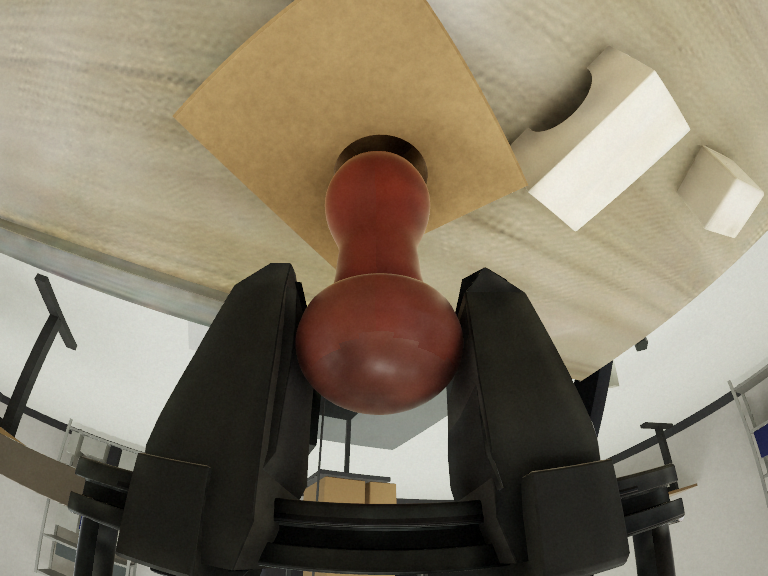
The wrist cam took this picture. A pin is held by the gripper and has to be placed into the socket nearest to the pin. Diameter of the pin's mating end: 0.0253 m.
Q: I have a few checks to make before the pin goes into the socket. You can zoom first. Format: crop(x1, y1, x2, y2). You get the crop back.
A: crop(140, 120, 590, 570)
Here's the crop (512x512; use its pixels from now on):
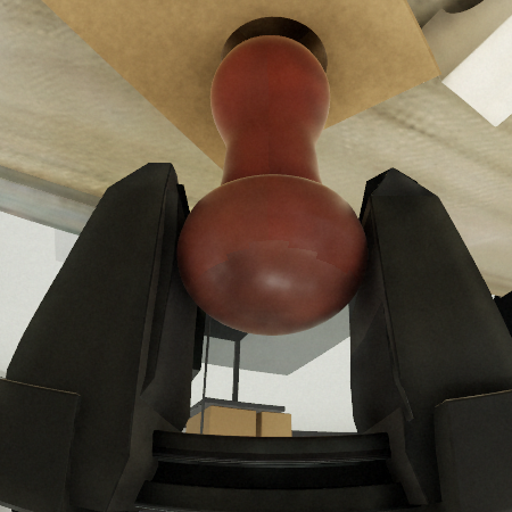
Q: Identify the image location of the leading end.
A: [270, 79]
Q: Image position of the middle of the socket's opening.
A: [273, 64]
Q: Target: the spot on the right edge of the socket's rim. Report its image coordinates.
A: [327, 66]
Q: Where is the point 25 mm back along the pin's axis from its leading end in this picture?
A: [270, 154]
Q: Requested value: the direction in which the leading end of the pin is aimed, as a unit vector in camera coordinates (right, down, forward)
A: [-0.02, -0.74, 0.67]
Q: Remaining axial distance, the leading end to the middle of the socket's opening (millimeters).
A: 9.1 mm
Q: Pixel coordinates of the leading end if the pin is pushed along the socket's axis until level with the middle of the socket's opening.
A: [270, 58]
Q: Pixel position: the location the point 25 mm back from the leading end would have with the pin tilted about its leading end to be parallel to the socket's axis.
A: [268, 155]
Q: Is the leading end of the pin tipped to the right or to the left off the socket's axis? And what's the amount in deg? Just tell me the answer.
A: Left, 1°
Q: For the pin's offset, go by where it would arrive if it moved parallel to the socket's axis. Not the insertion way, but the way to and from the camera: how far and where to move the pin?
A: 1.7 mm farther from the camera
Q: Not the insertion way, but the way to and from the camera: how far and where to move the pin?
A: 1.7 mm farther from the camera
